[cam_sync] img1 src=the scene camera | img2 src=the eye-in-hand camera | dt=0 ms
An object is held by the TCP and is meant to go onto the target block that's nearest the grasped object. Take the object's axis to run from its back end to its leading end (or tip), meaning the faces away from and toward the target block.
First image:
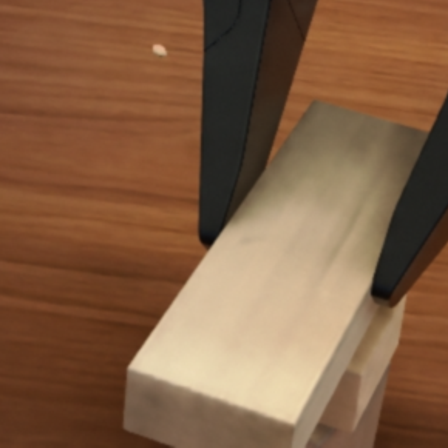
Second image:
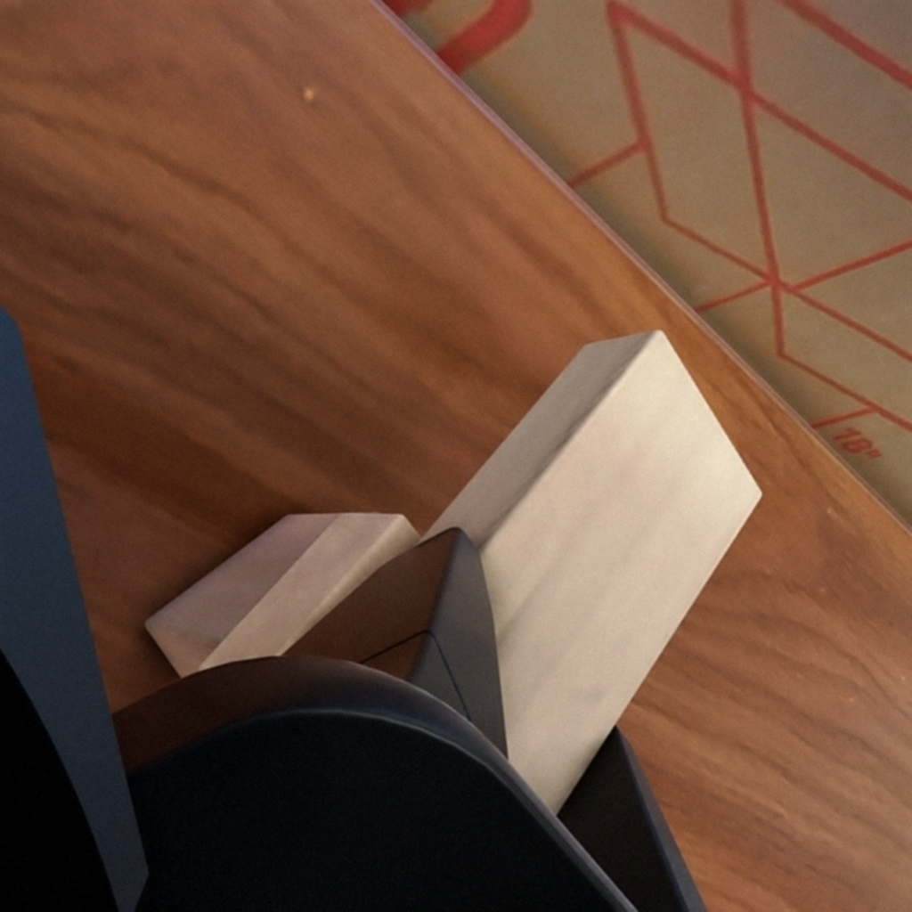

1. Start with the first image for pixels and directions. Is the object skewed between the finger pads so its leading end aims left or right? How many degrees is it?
0°
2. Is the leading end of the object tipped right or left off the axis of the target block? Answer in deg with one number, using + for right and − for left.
0
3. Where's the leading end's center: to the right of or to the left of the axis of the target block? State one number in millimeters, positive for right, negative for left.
-3.4
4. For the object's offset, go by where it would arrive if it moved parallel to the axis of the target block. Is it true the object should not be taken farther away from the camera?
No
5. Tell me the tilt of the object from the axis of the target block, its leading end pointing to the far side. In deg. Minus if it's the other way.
0
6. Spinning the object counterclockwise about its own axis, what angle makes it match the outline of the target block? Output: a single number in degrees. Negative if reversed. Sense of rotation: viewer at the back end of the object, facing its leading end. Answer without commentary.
-1
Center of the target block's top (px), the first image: [313, 304]
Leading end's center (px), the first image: [296, 300]
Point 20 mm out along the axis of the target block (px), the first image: [326, 221]
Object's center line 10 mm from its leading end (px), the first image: [302, 259]
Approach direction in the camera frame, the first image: [-0.11, 0.80, 0.59]
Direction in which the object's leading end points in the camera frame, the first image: [-0.11, 0.79, 0.60]
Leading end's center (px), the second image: [453, 661]
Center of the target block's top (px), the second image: [400, 677]
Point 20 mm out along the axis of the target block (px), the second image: [501, 703]
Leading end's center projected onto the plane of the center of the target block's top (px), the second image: [435, 657]
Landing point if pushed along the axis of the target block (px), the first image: [293, 317]
